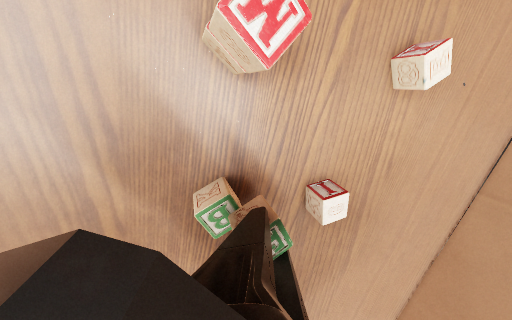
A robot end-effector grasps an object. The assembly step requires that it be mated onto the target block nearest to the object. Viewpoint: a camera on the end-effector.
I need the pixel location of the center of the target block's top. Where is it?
(222, 217)
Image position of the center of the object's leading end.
(252, 217)
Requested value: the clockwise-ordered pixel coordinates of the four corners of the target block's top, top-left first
(192, 215), (230, 193), (248, 219), (215, 240)
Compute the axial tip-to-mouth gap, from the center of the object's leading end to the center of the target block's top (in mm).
2.3 mm
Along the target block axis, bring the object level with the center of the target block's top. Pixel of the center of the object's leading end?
(251, 215)
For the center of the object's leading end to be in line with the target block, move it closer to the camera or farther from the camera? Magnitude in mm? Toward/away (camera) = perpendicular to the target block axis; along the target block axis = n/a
closer, 9.4 mm
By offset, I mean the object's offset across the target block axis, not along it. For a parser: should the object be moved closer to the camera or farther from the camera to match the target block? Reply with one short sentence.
It should be moved closer to the camera.
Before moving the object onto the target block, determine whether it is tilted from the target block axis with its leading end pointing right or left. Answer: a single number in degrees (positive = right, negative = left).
-3
